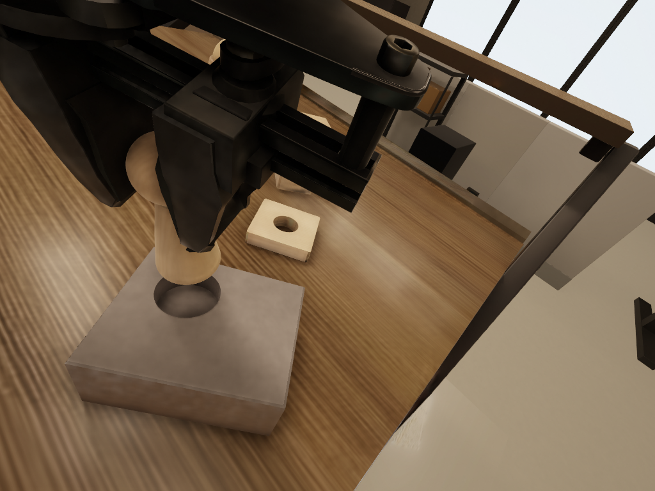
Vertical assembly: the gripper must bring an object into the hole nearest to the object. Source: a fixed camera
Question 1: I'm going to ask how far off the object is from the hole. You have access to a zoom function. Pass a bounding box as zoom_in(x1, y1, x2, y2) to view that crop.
zoom_in(130, 220, 250, 340)
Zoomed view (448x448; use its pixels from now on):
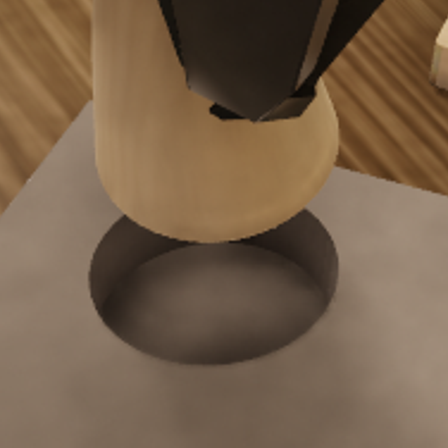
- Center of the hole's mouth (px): (219, 268)
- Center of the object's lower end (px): (221, 141)
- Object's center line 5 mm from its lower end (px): (216, 118)
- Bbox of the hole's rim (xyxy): [89, 183, 338, 365]
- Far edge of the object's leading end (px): (222, 48)
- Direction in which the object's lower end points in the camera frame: [-0.26, 0.52, 0.81]
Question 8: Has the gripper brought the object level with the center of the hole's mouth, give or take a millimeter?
No
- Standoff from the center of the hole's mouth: 16.6 mm
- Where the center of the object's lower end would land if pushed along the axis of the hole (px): (217, 237)
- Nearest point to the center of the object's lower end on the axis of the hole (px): (223, 172)
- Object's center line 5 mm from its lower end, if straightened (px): (222, 109)
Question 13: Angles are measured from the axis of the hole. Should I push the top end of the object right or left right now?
Right
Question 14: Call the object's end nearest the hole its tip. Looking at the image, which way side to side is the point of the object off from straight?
Right
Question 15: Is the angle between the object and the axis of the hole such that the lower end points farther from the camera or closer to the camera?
Farther
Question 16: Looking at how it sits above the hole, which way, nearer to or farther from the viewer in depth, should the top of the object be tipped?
Away from the viewer
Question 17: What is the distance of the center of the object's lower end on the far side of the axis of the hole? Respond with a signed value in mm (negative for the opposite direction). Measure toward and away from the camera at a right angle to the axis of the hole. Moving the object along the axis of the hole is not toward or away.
+4.5
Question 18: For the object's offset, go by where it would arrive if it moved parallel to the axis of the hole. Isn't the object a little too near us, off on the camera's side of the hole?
No
